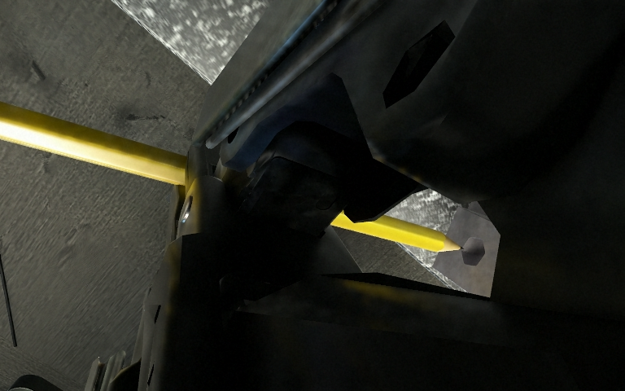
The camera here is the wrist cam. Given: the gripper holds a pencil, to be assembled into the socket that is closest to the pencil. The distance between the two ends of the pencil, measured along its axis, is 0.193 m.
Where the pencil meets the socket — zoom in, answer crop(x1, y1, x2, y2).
crop(380, 200, 490, 310)
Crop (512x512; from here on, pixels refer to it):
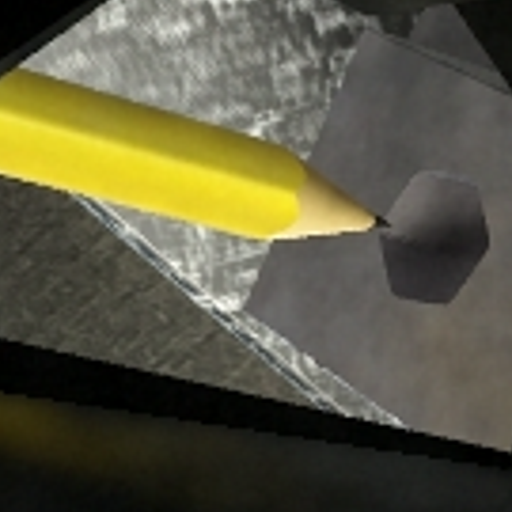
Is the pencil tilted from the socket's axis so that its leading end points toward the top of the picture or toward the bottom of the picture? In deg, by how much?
1 deg up
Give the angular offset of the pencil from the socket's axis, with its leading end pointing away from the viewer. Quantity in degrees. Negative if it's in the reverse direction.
7
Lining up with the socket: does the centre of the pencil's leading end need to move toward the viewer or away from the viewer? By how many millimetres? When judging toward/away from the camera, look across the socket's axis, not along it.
3.1 mm toward
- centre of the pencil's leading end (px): (390, 226)
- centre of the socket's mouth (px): (432, 236)
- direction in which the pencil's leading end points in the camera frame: [0.82, 0.24, 0.52]
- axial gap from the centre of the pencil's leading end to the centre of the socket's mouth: 1.6 mm
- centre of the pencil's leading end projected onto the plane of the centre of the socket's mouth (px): (405, 230)
